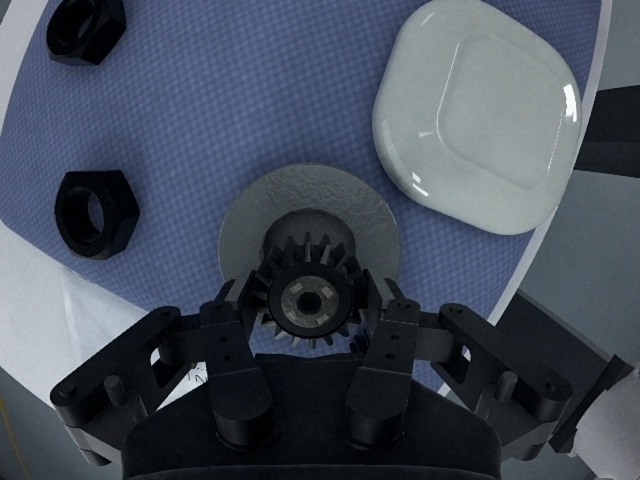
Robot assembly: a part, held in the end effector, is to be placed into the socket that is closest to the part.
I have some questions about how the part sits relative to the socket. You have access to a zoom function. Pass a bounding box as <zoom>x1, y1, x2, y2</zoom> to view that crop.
<zoom>200, 150, 410, 360</zoom>
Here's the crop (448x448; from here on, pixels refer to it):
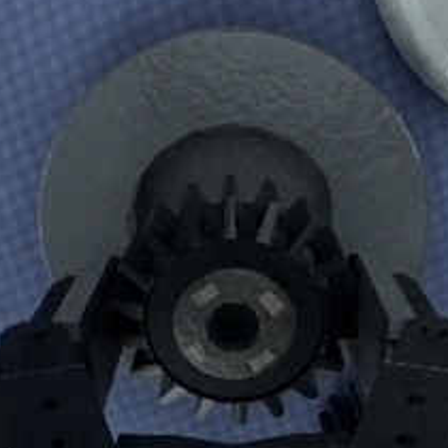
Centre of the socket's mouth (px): (233, 230)
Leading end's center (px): (234, 284)
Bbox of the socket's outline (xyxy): [127, 123, 339, 328]
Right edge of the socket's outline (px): (340, 233)
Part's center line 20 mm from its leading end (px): (234, 321)
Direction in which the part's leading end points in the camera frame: [-0.03, -0.25, 0.97]
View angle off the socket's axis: 17.4 degrees
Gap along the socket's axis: 18 mm
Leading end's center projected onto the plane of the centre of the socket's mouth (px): (235, 258)
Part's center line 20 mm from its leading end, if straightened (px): (234, 321)
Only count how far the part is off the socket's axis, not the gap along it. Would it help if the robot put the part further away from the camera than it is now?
No
